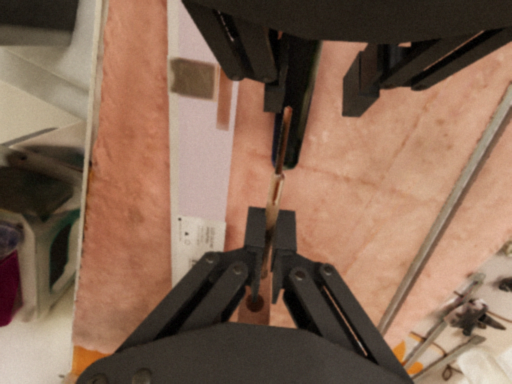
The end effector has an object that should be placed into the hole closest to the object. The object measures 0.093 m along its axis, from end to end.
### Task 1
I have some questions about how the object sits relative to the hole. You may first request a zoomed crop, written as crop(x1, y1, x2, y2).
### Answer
crop(200, 230, 300, 330)
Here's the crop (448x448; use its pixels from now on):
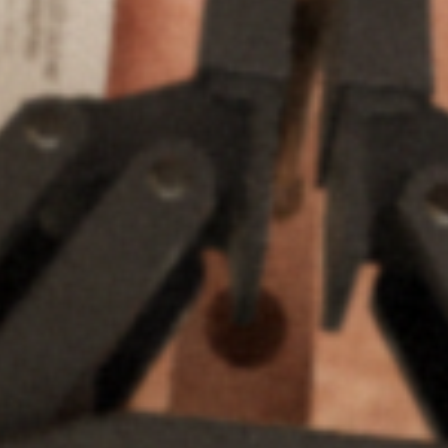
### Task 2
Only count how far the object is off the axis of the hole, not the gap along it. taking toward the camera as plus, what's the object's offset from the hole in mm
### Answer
-3.2 mm
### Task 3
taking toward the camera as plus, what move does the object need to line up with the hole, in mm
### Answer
+3.2 mm
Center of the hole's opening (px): (246, 324)
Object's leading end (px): (273, 194)
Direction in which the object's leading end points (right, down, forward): [-0.08, 0.72, 0.69]
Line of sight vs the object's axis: 29.6°
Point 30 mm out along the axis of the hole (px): (266, 213)
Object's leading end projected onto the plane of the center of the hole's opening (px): (253, 302)
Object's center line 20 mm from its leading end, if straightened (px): (290, 99)
